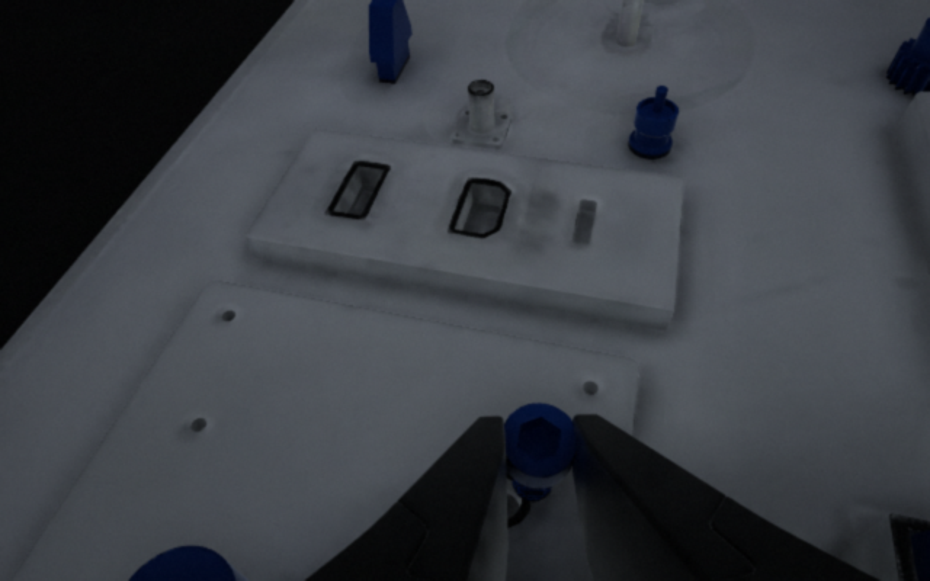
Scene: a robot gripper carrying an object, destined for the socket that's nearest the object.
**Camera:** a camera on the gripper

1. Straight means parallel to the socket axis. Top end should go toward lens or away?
away
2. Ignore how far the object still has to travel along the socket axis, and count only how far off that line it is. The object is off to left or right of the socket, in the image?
Right
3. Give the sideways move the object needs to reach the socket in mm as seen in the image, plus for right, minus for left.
-7 mm
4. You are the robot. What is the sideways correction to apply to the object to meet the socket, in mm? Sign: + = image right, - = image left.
-7 mm
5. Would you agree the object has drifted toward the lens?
No
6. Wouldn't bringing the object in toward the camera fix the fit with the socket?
Yes
